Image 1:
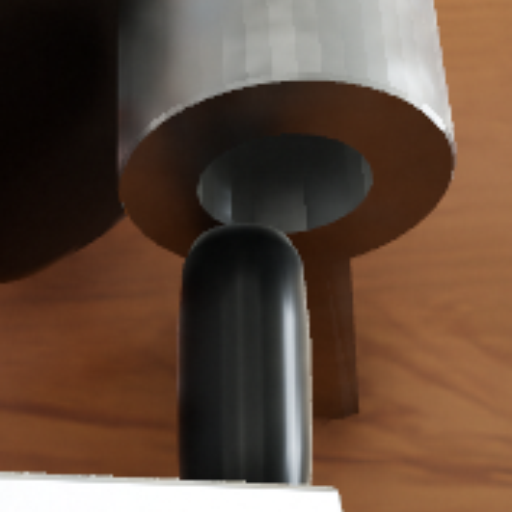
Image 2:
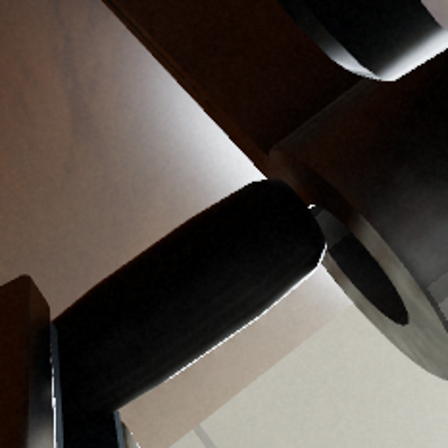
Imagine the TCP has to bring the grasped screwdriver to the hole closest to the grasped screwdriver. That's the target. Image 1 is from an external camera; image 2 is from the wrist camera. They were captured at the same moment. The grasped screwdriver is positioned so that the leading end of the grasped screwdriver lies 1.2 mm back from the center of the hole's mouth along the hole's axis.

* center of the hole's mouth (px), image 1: [284, 187]
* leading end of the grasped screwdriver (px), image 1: [241, 239]
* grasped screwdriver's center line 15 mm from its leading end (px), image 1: [242, 349]
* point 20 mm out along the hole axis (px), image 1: [295, 339]
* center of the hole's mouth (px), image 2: [356, 265]
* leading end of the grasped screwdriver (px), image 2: [307, 209]
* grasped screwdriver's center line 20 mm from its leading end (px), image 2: [184, 295]
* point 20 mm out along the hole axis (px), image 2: [240, 357]
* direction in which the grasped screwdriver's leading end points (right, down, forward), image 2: [0.82, -0.54, 0.16]
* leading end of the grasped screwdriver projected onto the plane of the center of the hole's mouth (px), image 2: [314, 204]
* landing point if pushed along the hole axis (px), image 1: [241, 230]
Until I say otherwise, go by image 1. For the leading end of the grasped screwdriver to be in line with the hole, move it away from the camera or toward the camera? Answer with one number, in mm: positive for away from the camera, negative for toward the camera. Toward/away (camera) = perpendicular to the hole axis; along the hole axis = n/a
-9
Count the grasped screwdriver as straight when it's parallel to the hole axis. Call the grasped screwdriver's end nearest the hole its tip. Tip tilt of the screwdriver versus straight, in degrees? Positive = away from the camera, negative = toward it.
-2°
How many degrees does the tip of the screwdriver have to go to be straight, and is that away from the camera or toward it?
2°, away from the camera
